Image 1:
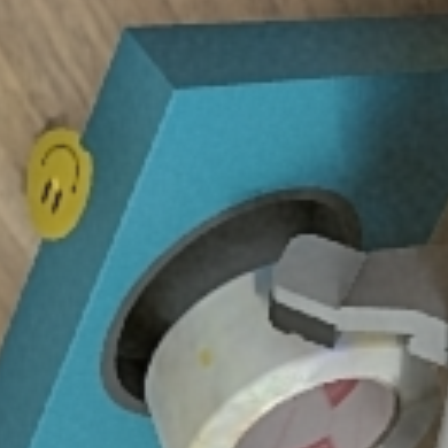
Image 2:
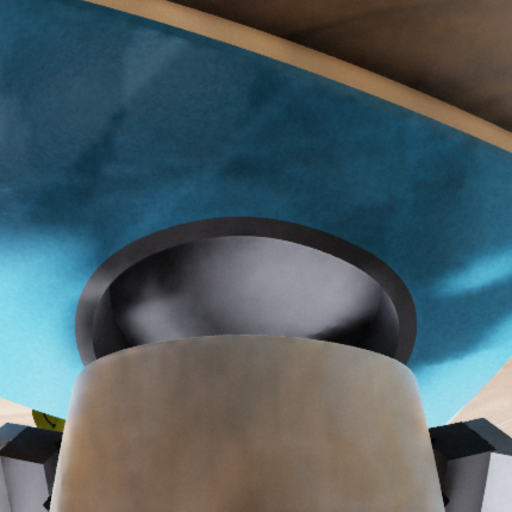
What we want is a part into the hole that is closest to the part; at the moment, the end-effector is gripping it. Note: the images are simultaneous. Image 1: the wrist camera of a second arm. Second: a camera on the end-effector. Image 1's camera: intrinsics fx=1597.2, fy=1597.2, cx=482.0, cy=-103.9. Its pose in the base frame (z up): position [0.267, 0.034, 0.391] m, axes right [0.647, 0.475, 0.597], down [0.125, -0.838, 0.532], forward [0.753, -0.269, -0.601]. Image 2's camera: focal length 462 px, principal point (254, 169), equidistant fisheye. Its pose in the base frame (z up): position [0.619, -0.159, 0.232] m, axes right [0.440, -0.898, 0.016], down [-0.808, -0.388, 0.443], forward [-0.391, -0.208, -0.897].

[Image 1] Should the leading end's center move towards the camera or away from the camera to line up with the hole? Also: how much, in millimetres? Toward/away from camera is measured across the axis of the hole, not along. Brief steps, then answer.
Image 1: leading end at (272, 348), hole at (235, 305)
Image 2: leading end at (244, 419), hole at (245, 362)
Let g be the gap along the axis, d the offset away from image 1's camera, and s the offset to the right in image 1
s ≈ 1.1 mm
In image 1 it looks 14.0 mm out along the axis: 0.85 g + 0.53 d = 14.0
In image 2 it looks -0.1 mm across the axis (right is positive): 0.9 d - 0.43 s = -0.1
Solving: g = 16.2 mm, d = 0.4 mm
Answer: towards, 0.4 mm
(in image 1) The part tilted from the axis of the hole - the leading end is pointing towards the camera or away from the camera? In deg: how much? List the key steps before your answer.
Leading end at (272, 348)
20 mm back along its center line: (301, 413)
If it were straight, that would be at (315, 406)
The difference has a component of 2.8 px towards the camera
At about 1.98 px/mm, that's 2.8 / 1.98 = 1.4 mm
Its rear end leans asin(1.4 / 20) = 4° that way, so its leading end points away from the camera
Answer: away, 4 deg
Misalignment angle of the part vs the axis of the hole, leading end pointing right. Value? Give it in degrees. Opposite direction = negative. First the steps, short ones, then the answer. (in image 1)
Leading end at (272, 348)
20 mm back along its center line: (301, 413)
If it were straight, that would be at (315, 406)
The difference has a component of 15.9 px left
At about 4.31 px/mm, that's 15.9 / 4.31 = 3.7 mm
Its rear end leans asin(3.7 / 20) = 11° that way, so its leading end points right
Answer: +11
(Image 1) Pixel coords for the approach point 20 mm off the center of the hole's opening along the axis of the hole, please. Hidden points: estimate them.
(276, 361)
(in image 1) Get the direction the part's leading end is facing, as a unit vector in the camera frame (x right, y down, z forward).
[-0.43, -0.58, 0.69]
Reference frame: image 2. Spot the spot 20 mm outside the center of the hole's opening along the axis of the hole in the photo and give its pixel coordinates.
(245, 438)
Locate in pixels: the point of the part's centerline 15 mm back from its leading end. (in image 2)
(246, 491)
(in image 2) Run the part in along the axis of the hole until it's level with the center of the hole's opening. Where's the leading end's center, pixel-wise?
(244, 358)
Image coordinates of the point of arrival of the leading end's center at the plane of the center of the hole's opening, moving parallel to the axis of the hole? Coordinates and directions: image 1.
(239, 303)
